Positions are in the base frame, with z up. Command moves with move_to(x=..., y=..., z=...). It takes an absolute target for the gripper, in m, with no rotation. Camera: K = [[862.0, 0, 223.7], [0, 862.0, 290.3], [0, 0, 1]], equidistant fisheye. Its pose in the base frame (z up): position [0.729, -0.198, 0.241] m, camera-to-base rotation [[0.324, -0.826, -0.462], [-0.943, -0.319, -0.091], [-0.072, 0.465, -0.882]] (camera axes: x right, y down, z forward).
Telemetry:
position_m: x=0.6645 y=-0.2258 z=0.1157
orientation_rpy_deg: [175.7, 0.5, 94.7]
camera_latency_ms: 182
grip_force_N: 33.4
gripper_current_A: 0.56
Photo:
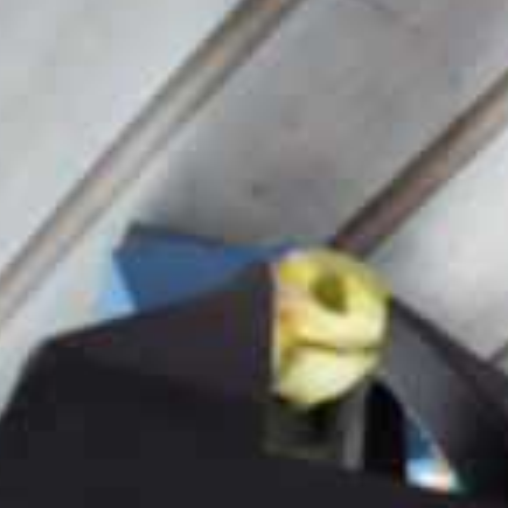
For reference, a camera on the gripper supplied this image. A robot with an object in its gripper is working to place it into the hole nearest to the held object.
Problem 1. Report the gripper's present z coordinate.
0.1157
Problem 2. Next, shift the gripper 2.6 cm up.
move_to(x=0.6645, y=-0.2258, z=0.1417)
